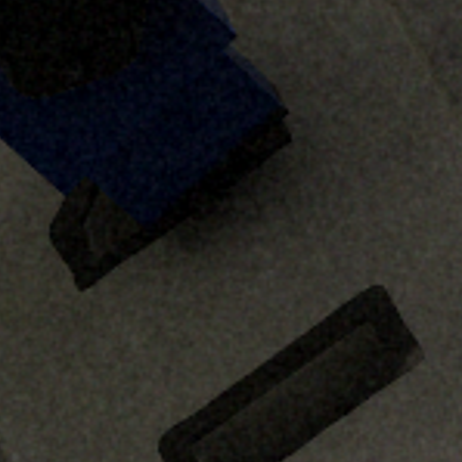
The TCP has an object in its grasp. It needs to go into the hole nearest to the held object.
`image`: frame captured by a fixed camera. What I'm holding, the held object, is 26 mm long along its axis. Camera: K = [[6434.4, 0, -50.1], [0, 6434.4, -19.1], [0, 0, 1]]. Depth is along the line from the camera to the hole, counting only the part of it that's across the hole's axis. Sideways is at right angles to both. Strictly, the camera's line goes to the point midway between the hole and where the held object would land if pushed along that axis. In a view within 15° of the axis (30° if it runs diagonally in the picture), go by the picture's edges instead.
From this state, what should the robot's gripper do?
Tilt the object's tail end 7° to the right and 8° nearer to the camera, pivoting on its leading end. Move the object 4 mm to the left and 7 mm further from the camera. Then slide it straight in.

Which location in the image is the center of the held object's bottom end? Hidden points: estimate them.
(211, 155)

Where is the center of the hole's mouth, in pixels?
(162, 172)

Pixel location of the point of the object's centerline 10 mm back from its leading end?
(138, 89)

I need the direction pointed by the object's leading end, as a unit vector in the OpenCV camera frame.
[0.67, 0.60, 0.43]

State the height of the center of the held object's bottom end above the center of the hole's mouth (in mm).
3 mm

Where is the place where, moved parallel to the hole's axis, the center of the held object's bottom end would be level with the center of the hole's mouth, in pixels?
(229, 176)

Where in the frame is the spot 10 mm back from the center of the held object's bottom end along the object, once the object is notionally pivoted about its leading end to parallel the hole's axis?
(154, 86)
